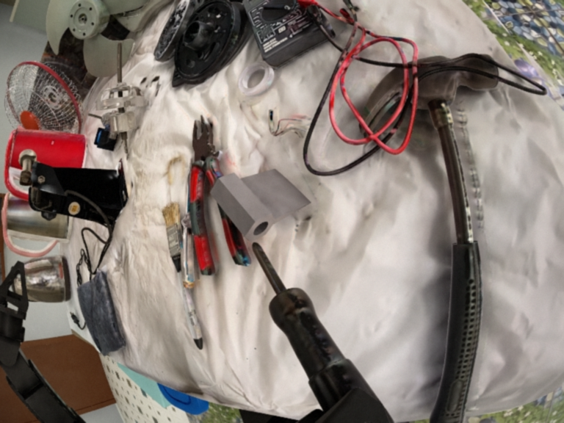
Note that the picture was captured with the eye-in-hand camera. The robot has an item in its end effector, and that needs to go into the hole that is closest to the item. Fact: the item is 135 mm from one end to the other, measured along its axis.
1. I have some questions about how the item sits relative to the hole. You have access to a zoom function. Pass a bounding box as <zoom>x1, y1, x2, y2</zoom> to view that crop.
<zoom>210, 190, 310, 290</zoom>
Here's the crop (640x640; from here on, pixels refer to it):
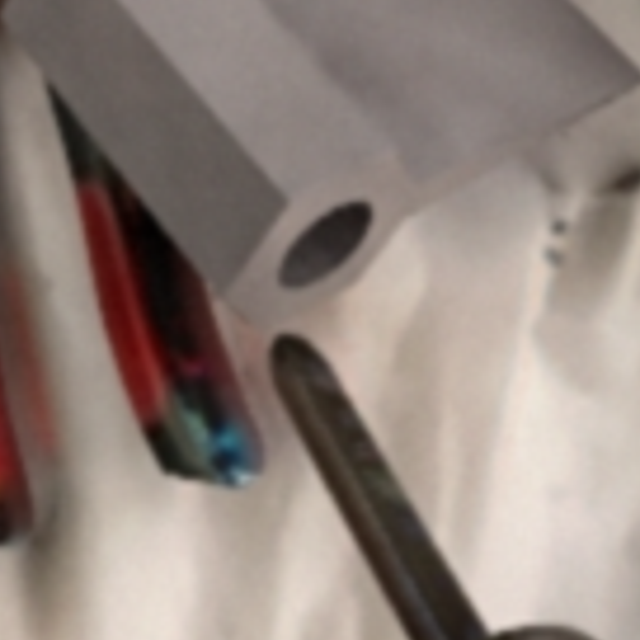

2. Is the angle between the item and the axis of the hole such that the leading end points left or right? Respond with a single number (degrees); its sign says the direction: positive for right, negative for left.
7

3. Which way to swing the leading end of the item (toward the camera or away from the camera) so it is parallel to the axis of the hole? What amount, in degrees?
Toward, 27°
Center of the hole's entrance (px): (326, 245)
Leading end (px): (280, 337)
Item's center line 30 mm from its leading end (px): (390, 539)
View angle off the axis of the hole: 66°
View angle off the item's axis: 41°
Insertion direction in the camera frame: [-0.63, -0.66, 0.41]
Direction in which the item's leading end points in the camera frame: [-0.40, -0.49, 0.78]
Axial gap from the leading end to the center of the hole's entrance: 5.1 mm
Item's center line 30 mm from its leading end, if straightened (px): (470, 564)
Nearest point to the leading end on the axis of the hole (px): (355, 280)
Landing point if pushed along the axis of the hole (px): (251, 302)
